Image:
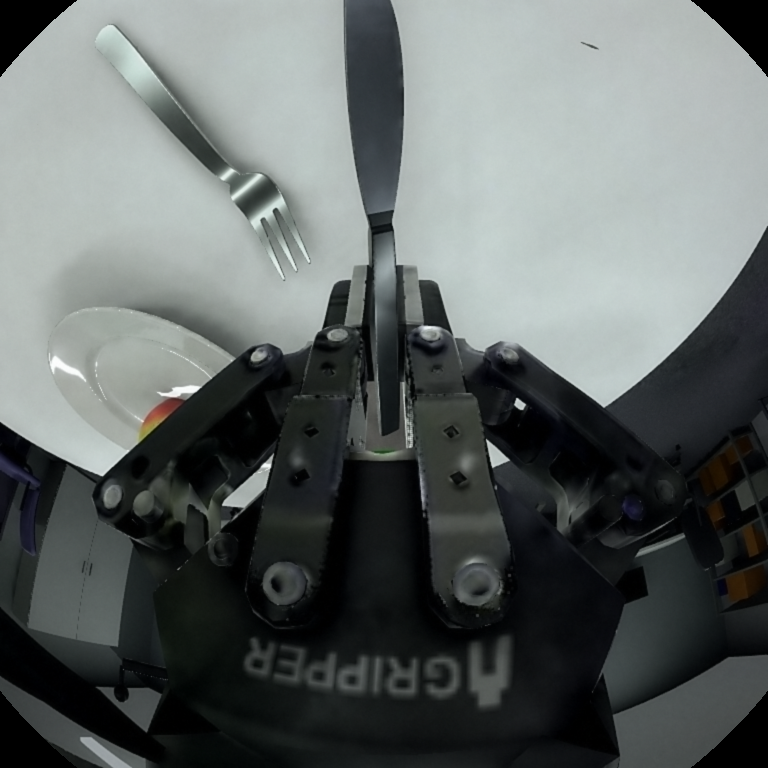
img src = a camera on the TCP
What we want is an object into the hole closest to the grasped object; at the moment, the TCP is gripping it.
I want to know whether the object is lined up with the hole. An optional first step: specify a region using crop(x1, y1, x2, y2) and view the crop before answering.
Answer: crop(340, 380, 440, 480)
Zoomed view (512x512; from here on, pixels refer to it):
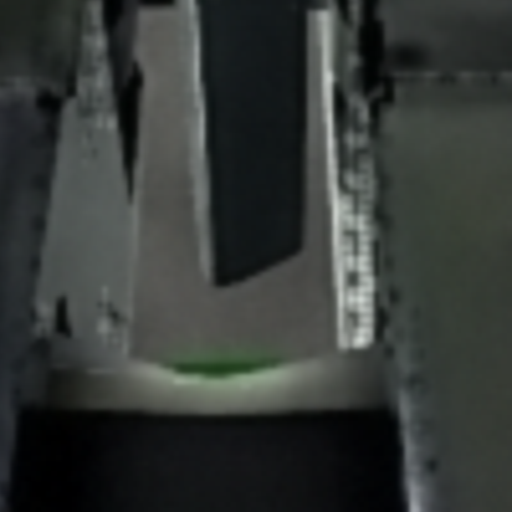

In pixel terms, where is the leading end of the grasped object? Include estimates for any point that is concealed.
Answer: [253, 262]

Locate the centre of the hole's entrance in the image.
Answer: [224, 382]

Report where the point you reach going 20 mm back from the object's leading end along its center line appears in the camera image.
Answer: [247, 141]

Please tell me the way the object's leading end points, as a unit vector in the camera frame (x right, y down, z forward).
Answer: [0.04, 0.69, 0.72]

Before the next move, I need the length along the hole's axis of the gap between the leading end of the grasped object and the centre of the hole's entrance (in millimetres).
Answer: 27.8 mm

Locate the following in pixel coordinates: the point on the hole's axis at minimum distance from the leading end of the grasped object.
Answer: [217, 261]

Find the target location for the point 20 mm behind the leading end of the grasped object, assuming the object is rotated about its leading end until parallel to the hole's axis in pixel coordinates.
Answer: [250, 154]

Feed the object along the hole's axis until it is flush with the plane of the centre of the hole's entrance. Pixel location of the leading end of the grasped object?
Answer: [255, 383]

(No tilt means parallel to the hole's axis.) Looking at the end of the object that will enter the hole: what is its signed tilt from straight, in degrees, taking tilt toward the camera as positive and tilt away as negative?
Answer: 5°

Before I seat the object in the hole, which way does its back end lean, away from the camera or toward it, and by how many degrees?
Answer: Away from the camera, by 5 degrees.

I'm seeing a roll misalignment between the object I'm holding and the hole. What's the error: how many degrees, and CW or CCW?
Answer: 26° CCW

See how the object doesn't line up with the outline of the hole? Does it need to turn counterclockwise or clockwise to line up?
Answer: clockwise

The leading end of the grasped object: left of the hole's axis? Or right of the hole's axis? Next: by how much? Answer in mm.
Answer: right, 3.8 mm

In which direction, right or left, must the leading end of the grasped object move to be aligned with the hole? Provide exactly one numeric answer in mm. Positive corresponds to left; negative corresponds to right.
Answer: 3.8

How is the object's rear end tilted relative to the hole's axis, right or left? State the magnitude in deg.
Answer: left, 1°

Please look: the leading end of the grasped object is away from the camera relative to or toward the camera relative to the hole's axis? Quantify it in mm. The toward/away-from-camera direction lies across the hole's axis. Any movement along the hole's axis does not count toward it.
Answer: toward, 0.3 mm

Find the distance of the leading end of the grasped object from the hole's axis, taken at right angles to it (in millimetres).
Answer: 3.8 mm
